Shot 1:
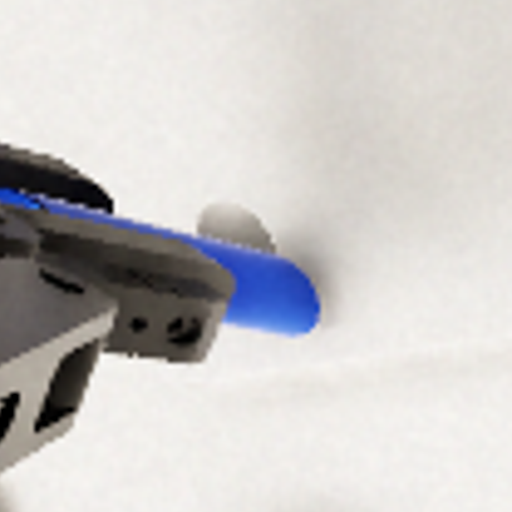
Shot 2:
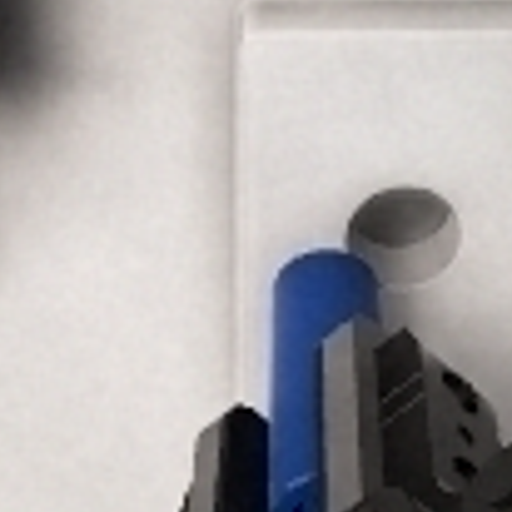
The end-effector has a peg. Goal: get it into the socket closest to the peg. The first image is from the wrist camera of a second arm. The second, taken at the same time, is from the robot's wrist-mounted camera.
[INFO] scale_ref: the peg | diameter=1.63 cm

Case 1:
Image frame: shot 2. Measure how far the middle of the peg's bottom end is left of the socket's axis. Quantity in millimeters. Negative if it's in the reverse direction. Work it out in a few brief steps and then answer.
Leading end at [325, 292], socket at [403, 239]
Gap along the axis ≈ 2.8 mm
Pushed straight in, it lands at [325, 283]
Its miss has a component of 80.8 px left
Scale that way ≈ 6.77 px/mm
Offset = 80.8 / 6.77 = 11.9 mm
Answer: 11.9

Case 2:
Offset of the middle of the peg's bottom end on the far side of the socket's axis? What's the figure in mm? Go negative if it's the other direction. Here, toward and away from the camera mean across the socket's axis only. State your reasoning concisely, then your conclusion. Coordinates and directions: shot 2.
Shot 2: leading end at [325, 292], socket at [403, 239]
Shot 1: leading end at [280, 296], socket at [236, 245]
Let g be the gap along the axis, d the offset away from shot 2's camera, and s the offset to the right in shot 2
s ≈ -11.9 mm
In shot 2 it looks 6.4 mm out along the axis: 0.46 g + 0.89 d + 0.05 s = 6.4
In shot 1 it looks -5.0 mm out along the axis: 0.74 g - 0.62 d + 0.26 s = -5.0
Solving: g = 2.8 mm, d = 6.4 mm
Answer: 6.4

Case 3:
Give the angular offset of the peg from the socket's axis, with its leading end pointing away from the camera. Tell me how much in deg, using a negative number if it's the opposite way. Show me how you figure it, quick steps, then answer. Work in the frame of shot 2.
Leading end at [325, 292]
10 mm back along its center line: [326, 332]
If it were straight, that would be at [326, 326]
The difference has a component of 6.9 px away from the camera
At about 5.92 px/mm, that's 6.9 / 5.92 = 1.2 mm
Its back end leans asin(1.2 / 10) = 7° that way, so its leading end points towards the camera
Answer: -7
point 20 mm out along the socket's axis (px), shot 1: [126, 223]
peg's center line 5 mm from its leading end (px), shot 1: [257, 291]
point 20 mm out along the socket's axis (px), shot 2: [411, 306]
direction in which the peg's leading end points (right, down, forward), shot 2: [0.10, -0.65, 0.75]
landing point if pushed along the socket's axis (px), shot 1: [293, 298]
